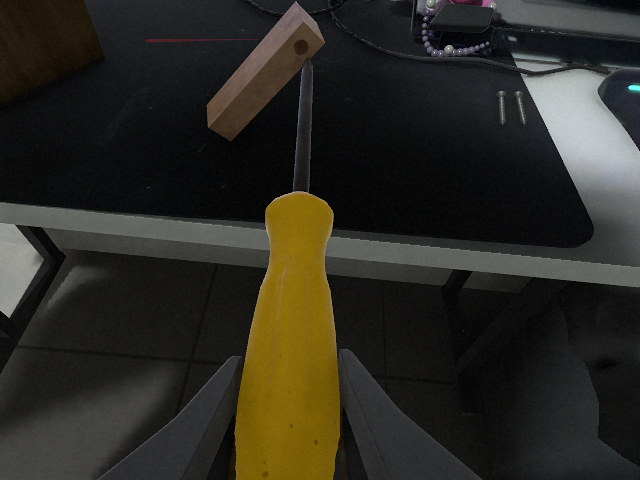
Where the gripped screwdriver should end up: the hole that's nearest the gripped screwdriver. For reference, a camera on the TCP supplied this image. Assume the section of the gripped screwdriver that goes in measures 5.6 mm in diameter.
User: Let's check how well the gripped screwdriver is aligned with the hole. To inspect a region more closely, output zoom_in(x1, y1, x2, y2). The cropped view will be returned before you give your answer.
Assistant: zoom_in(260, 0, 360, 100)
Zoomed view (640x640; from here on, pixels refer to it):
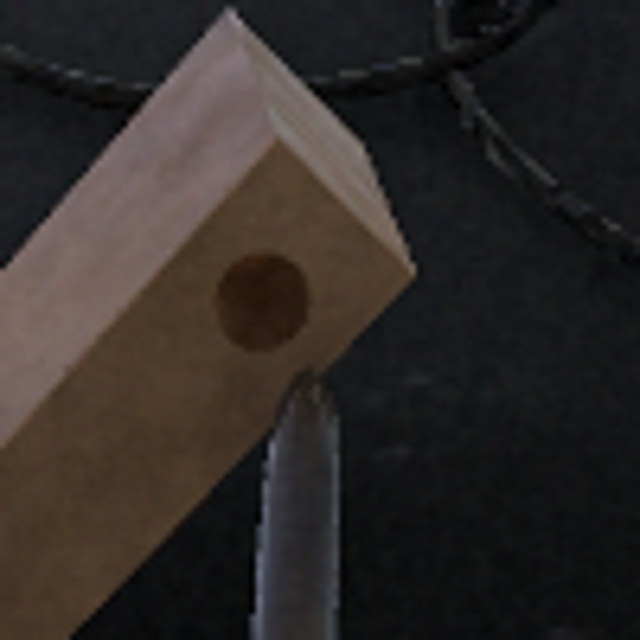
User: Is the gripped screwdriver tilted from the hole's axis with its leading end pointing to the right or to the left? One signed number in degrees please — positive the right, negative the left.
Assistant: +11
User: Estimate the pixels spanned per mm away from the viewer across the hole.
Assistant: 11.5
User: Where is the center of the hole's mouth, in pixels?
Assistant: [262, 302]
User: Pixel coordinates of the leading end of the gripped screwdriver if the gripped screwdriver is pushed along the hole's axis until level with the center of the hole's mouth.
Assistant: [297, 338]
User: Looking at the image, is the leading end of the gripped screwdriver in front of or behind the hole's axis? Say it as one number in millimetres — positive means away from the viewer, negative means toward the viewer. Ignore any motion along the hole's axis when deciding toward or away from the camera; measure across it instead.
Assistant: +4.1
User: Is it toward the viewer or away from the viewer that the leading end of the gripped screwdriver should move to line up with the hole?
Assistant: toward
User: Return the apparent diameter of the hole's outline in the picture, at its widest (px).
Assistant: 102 px
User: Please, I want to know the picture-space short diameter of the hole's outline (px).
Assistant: 95 px
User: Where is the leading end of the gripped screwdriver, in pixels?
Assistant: [308, 371]
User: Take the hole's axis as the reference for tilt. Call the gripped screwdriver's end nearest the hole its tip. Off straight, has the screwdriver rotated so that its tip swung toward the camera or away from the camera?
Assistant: Away from the camera
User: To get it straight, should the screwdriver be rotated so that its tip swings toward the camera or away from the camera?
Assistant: Toward the camera
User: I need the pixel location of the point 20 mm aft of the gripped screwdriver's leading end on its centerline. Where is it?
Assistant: [300, 499]
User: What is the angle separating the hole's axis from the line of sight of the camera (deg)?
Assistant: 28 degrees
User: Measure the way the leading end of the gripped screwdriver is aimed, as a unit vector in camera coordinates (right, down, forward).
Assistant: [0.01, -0.79, 0.61]
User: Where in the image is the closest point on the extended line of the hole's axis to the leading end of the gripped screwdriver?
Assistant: [273, 334]
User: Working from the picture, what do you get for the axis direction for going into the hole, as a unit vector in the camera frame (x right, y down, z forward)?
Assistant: [-0.20, -0.78, 0.59]
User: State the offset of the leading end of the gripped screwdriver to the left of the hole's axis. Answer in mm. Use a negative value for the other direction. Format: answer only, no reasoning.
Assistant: -1.7
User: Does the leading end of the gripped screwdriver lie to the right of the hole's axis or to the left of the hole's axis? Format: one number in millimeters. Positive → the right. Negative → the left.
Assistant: +1.7
